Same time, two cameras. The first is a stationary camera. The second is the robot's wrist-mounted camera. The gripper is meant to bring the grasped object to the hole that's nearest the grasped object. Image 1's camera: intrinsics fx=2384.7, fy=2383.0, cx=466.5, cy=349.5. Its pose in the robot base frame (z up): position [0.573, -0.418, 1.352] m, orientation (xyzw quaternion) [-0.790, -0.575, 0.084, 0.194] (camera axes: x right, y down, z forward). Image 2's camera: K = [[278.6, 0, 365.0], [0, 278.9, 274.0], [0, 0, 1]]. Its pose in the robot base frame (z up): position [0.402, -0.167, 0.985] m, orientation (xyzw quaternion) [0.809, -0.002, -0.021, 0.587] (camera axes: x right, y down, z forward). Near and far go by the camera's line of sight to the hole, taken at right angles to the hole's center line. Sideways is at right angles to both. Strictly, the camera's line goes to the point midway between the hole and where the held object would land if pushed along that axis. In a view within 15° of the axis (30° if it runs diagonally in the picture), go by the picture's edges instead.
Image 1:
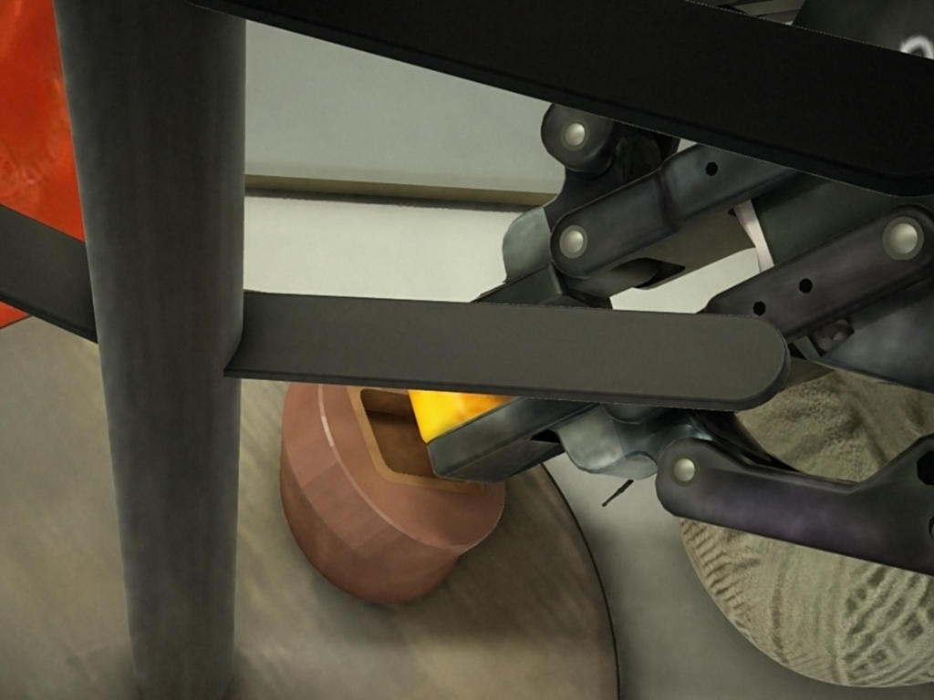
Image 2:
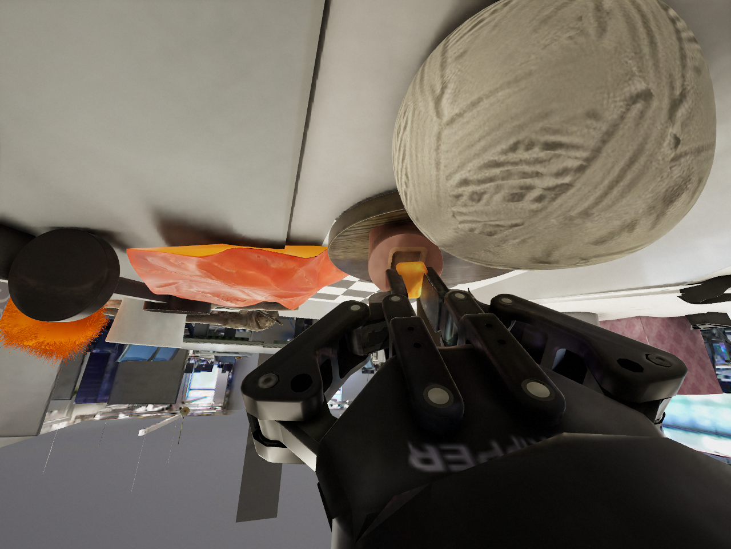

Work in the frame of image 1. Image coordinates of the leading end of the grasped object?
(450, 416)
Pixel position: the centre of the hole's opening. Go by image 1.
(416, 436)
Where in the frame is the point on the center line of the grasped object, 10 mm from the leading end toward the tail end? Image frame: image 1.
(484, 396)
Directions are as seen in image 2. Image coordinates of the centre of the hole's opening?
(405, 267)
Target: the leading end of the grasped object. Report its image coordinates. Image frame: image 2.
(407, 274)
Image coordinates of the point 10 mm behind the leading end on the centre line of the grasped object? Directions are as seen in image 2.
(410, 285)
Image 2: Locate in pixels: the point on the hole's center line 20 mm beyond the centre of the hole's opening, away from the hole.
(408, 285)
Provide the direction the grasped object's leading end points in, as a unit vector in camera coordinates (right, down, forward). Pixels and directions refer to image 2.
[-0.04, -0.60, 0.80]
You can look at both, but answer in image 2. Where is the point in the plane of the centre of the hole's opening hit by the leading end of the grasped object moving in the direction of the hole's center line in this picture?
(406, 266)
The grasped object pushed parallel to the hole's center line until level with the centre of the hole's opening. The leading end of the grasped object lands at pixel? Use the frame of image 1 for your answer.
(418, 438)
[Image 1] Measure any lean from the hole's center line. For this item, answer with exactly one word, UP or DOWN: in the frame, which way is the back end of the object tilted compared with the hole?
DOWN
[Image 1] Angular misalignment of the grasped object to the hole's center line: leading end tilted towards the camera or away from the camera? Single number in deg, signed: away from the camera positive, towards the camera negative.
6
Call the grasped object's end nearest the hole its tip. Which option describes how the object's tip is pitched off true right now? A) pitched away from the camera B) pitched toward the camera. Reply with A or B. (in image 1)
A
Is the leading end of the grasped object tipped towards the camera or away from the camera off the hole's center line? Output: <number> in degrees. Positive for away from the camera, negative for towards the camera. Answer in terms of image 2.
-5
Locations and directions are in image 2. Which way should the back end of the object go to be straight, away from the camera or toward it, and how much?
Toward the camera, 5 degrees.
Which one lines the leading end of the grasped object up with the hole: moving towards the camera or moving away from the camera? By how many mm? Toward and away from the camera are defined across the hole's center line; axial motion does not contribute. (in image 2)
0.4 mm away
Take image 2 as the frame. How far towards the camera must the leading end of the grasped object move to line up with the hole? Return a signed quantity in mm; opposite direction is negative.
-0.4
